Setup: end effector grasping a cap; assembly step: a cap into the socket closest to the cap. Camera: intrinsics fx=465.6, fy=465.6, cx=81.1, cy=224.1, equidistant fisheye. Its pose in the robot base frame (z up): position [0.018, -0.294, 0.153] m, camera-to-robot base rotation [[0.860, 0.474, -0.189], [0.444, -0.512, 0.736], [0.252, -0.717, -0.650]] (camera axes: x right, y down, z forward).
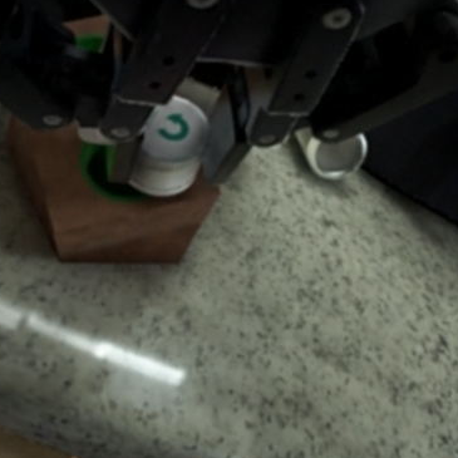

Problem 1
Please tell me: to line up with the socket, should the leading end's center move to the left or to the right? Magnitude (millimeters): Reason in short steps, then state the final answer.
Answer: Leading end at (158, 161), socket at (126, 160)
Gap along the axis ≈ 7.3 mm
Pushed straight in, it lands at (155, 169)
Its miss has a component of 30.8 px to the right
Scale that way ≈ 2.52 px/mm
Offset = 30.8 / 2.52 = 12.2 mm
Answer: left, 12.2 mm

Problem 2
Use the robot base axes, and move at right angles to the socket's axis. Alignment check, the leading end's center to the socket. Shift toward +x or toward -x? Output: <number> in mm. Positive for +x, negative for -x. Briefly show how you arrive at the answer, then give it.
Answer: Move to the right ≈ -12.2 mm, along [0.95, 0.26, 0.17]
Move away from the viewer ≈ 1.5 mm, along [-0.31, 0.80, 0.52]
x: -12.2 × 0.95 + 1.5 × -0.31 = -12.1 mm
Answer: -12.1

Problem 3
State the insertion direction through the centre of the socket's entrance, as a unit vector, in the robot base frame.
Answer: [0.00, 0.55, -0.84]

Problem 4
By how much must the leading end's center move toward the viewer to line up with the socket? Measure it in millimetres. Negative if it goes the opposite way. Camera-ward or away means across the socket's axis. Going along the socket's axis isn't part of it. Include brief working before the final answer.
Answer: Leading end at (158, 161), socket at (126, 160)
Gap along the axis ≈ 7.3 mm
Pushed straight in, it lands at (155, 169)
Its miss has a component of 3.4 px toward the viewer
Scale that way ≈ 2.25 px/mm
Offset = 3.4 / 2.25 = 1.5 mm
Answer: -1.5

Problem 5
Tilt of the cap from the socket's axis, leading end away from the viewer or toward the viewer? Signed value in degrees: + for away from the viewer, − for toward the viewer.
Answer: -6

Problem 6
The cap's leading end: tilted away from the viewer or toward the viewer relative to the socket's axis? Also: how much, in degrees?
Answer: toward, 6 degrees

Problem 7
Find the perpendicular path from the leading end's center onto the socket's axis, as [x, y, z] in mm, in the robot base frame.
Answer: [-12.1, -2.0, -1.3]
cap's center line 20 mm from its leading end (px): (167, 130)
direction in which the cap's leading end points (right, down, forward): [-0.02, 0.41, 0.91]
